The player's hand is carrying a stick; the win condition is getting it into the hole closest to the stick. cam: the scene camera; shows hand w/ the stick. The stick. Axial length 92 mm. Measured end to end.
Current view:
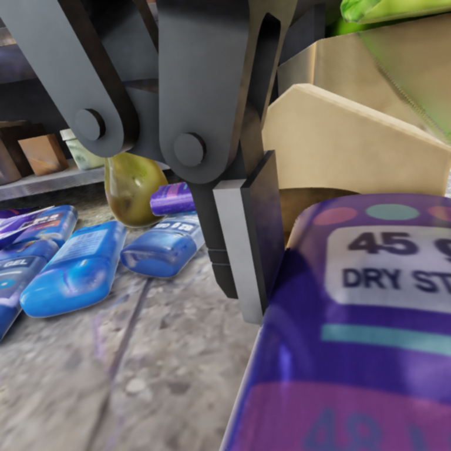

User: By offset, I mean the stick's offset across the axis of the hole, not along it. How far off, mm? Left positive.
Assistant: -23.8 mm

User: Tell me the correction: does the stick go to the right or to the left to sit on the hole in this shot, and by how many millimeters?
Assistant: To the left, 23.8 millimeters

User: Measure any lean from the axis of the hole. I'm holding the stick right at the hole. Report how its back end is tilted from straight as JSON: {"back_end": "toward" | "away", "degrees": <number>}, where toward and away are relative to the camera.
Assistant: {"back_end": "toward", "degrees": 3}

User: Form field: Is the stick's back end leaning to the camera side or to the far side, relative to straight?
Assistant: The back end leans 3° to the camera side.
